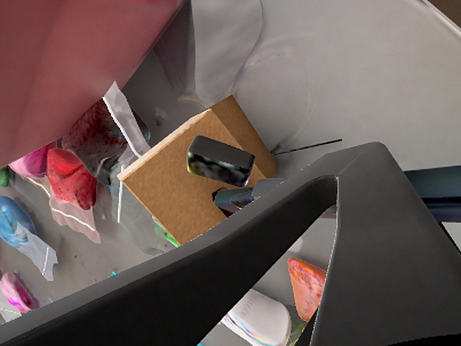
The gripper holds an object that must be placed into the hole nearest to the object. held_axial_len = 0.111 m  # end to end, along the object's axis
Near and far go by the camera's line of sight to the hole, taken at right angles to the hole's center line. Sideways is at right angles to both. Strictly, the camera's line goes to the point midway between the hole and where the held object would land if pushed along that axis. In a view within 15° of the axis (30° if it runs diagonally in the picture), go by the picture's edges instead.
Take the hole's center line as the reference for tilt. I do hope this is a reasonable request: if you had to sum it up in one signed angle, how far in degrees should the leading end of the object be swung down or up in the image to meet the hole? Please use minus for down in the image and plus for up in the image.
+9.3°

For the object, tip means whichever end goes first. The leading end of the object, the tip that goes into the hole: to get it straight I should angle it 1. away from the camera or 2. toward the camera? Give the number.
1

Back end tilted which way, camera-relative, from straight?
Away from the camera.

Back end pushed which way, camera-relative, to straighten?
Toward the camera.
